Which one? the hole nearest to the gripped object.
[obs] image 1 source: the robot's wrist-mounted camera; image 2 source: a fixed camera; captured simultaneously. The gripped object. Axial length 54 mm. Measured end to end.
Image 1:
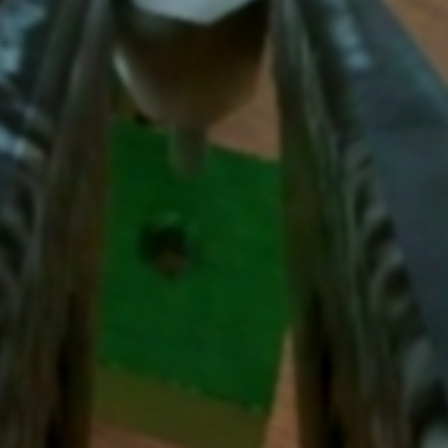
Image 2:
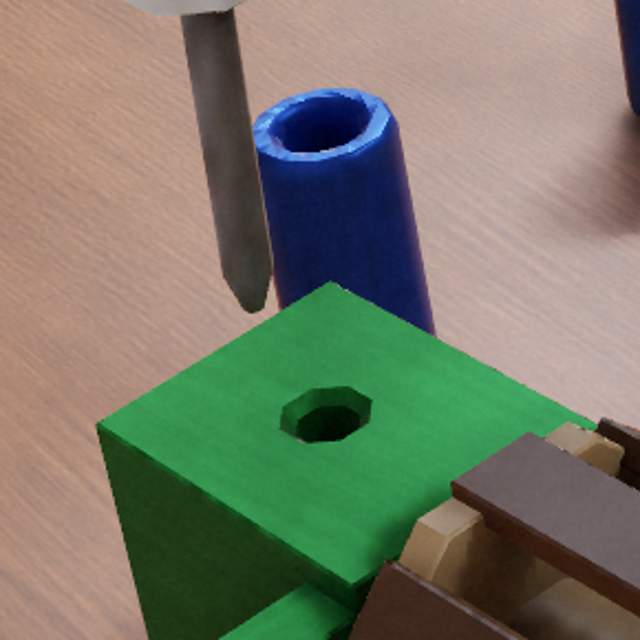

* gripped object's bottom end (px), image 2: (254,309)
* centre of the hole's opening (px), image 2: (325,414)
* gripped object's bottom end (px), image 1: (189,172)
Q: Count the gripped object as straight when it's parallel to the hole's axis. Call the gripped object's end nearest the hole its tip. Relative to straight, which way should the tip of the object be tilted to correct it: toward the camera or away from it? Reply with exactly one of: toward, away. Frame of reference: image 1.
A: toward
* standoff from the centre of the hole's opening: 13 mm
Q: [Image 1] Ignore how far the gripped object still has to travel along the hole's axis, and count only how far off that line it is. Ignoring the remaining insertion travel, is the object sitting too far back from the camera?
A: Yes.
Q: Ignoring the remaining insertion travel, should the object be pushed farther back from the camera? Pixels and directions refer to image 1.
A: No.
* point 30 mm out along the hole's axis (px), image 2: (266,125)
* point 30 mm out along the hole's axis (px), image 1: (170,141)
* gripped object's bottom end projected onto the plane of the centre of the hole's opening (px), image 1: (187,215)
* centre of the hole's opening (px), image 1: (170,247)
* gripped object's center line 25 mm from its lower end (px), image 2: (213,51)
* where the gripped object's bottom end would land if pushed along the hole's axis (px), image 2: (280,432)
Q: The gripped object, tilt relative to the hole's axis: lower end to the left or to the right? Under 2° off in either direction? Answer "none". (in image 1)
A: none
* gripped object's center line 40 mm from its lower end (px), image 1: (192,17)
